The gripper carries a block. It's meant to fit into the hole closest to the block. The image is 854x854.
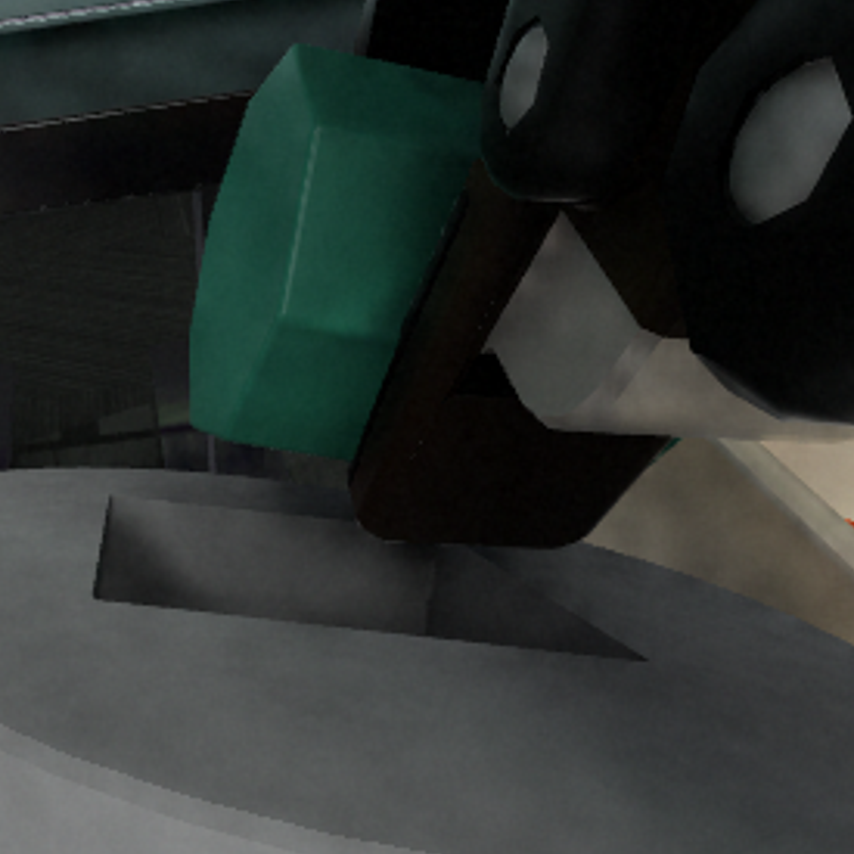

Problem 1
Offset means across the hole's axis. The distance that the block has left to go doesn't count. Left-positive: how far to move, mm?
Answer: 5.8 mm
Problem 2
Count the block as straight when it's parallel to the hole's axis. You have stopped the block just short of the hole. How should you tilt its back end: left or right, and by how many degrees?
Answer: Left, 3°
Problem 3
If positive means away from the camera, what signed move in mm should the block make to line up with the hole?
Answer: -9.3 mm
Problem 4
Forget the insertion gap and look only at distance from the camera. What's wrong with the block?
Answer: Too far from the camera.
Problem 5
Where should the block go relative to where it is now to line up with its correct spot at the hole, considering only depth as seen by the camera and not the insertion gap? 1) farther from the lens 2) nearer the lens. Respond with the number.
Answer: 2
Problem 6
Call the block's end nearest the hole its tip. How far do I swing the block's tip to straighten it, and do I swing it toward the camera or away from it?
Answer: 4°, away from the camera
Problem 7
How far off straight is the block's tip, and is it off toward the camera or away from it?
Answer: 4°, toward the camera
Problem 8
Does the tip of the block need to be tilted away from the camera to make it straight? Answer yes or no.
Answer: yes
